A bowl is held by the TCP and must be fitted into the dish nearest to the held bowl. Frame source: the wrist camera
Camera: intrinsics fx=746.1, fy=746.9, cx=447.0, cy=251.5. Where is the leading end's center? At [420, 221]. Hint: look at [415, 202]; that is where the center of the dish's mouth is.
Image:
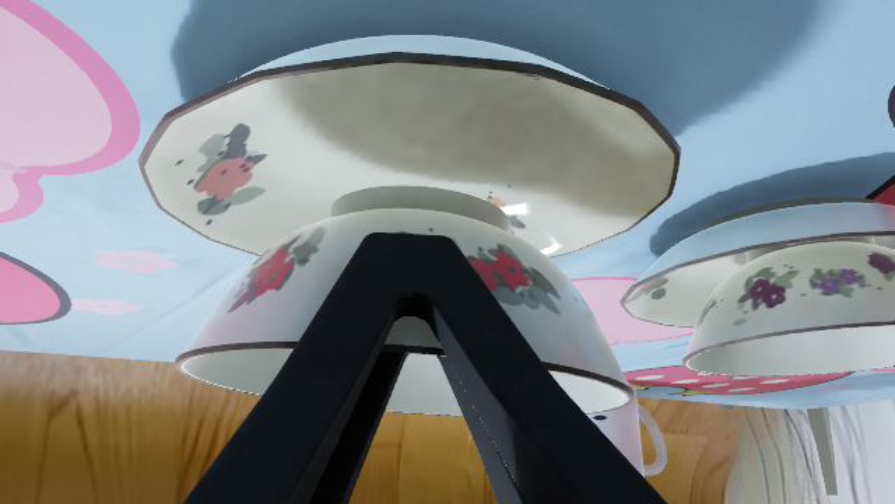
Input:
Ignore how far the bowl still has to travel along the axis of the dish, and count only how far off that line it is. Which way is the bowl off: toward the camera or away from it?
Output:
Toward the camera, 2.1 mm.

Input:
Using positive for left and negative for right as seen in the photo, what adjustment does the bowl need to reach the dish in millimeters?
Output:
+1.1 mm

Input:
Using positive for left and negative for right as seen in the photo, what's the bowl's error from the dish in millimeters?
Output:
-1.1 mm

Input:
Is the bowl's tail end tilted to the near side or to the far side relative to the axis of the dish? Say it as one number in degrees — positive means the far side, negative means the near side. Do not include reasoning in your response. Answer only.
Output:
0

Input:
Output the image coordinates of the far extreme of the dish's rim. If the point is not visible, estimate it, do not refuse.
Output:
[416, 273]

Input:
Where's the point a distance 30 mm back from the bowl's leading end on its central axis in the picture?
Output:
[409, 356]

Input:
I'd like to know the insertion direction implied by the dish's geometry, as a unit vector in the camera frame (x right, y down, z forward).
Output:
[-0.02, -0.95, 0.31]

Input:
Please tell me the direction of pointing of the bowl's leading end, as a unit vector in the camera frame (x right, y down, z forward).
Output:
[0.06, -0.95, 0.31]

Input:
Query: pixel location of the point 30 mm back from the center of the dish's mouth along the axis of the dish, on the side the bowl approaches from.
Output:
[416, 333]

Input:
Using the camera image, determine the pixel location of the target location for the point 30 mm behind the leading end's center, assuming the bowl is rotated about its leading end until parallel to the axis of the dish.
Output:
[421, 356]

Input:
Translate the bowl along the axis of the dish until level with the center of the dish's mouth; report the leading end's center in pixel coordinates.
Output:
[420, 198]
